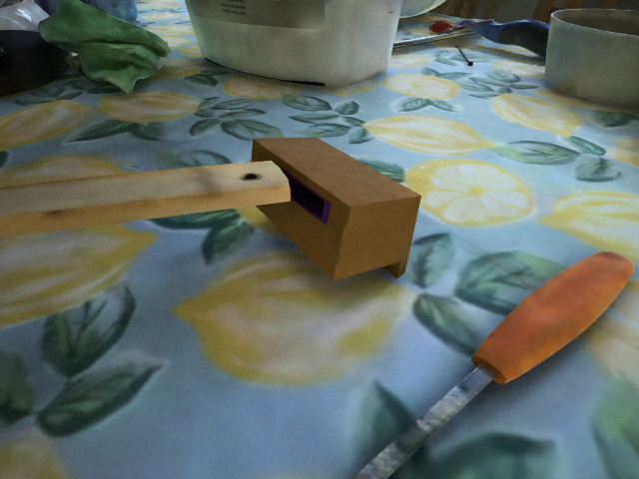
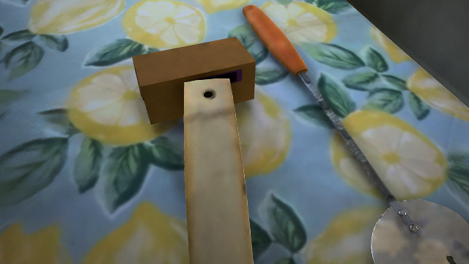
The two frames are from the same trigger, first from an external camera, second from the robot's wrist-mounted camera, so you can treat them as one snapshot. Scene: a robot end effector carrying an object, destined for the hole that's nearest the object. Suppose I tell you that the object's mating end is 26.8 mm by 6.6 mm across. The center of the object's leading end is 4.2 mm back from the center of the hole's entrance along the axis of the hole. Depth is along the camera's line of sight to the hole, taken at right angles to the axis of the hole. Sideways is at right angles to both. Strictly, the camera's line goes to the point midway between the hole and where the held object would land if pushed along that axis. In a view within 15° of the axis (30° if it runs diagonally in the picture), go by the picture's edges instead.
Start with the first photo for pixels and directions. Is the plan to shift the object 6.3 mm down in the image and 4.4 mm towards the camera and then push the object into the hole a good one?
Not yet. Tilt the object's tail end 16° towards the camera, pivoting on its leading end. Roll it 2° clockwise, as seen from its tail end. Then make that move, and slide it straight in.
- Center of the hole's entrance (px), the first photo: [302, 195]
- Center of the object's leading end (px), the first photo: [284, 179]
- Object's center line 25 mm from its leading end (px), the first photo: [216, 186]
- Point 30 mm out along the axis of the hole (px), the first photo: [225, 204]
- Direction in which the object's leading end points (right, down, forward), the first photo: [0.94, -0.15, 0.32]
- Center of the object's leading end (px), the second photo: [206, 82]
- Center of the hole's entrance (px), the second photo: [215, 81]
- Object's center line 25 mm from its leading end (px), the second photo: [209, 114]
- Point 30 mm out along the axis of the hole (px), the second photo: [233, 111]
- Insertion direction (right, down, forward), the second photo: [-0.36, -0.65, 0.67]
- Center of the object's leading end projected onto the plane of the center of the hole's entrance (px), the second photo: [204, 78]
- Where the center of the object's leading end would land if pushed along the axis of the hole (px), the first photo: [293, 178]
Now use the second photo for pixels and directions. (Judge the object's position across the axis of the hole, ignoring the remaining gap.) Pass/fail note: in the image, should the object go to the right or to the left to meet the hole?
To the right
